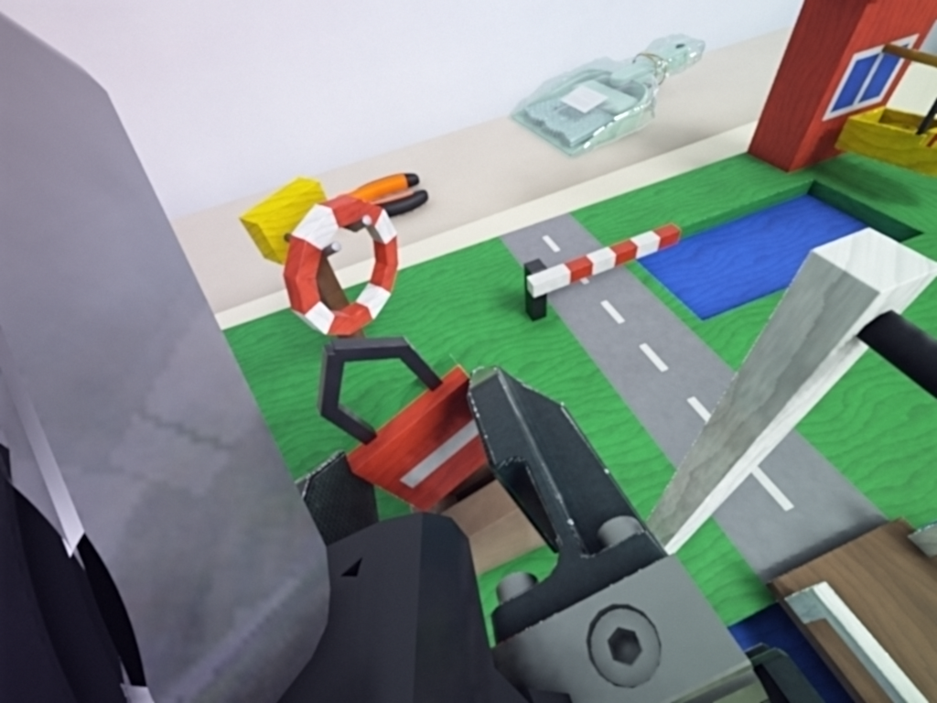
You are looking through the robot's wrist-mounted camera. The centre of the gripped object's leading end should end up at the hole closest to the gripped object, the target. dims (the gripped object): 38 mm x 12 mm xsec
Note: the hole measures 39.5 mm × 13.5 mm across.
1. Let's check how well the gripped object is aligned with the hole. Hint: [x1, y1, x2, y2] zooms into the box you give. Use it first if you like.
[170, 260, 570, 660]
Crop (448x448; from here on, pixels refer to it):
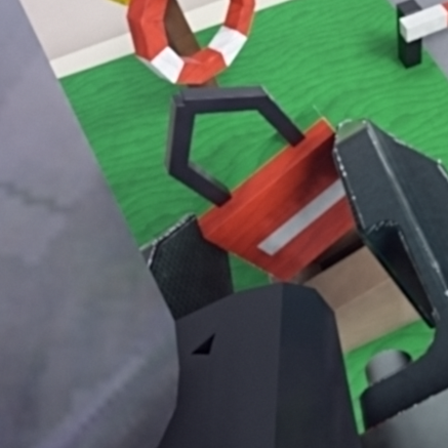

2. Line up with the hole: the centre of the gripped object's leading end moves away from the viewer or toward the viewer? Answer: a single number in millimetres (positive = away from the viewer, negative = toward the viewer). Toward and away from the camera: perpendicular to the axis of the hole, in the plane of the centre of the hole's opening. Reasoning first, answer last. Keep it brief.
Leading end at (326, 225), hole at (343, 235)
Gap along the axis ≈ 12.6 mm
Pushed straight in, it lands at (345, 236)
Its miss has a component of 2.1 px toward the viewer
Scale that way ≈ 2.76 px/mm
Offset = 2.1 / 2.76 = 0.8 mm
So: +0.8

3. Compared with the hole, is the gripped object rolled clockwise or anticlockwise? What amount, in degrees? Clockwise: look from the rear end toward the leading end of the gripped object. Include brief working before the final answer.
Across its leading end, its midline runs from (276, 266) to (376, 184)
Matched to the hole, that would run from (272, 256) to (382, 193)
So it's rolled about 11° anticlockwise
So: anticlockwise, 11°

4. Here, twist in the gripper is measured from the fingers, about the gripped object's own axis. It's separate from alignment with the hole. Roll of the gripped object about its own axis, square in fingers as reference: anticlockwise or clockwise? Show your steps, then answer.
Across its leading end, its midline runs from (276, 266) to (376, 184)
Square in the fingers, that would run from (272, 254) to (382, 194)
So it's rolled about 12° anticlockwise
So: anticlockwise

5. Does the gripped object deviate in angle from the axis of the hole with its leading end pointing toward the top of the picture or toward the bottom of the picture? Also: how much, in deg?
down, 5°

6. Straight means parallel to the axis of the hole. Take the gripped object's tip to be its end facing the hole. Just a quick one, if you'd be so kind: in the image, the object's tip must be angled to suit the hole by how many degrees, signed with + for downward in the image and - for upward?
-5°
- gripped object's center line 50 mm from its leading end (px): (231, 142)
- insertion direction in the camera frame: [0.45, 0.48, 0.75]
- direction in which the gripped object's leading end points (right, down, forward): [0.40, 0.55, 0.73]
